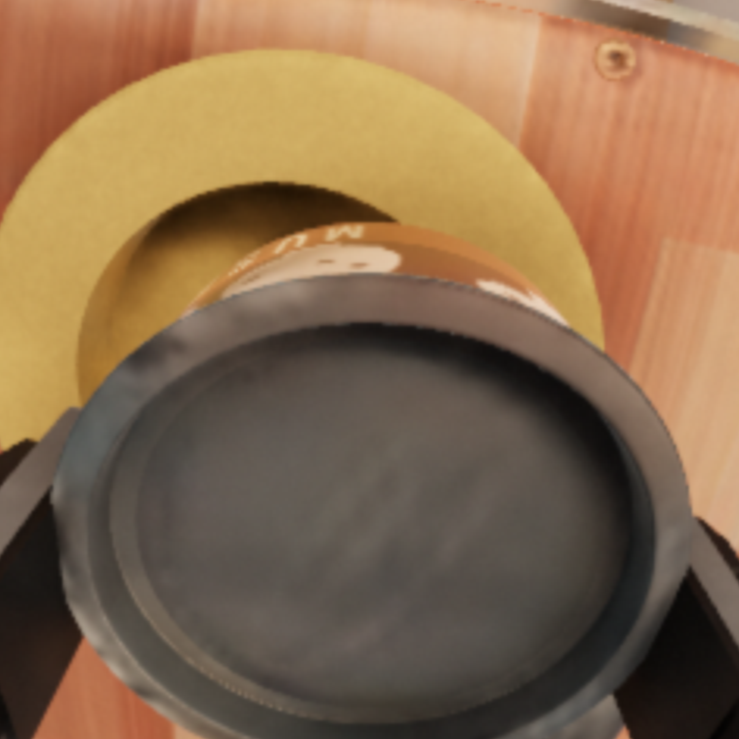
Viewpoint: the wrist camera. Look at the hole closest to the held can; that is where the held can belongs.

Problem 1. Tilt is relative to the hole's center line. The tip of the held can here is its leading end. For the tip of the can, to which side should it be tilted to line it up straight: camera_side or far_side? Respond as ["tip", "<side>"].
["tip", "far_side"]

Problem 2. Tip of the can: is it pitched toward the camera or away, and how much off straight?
Toward, 3°

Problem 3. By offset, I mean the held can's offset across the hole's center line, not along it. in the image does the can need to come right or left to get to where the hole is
left

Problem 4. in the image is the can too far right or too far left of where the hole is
too far right

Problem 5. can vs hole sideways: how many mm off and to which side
15 mm, right
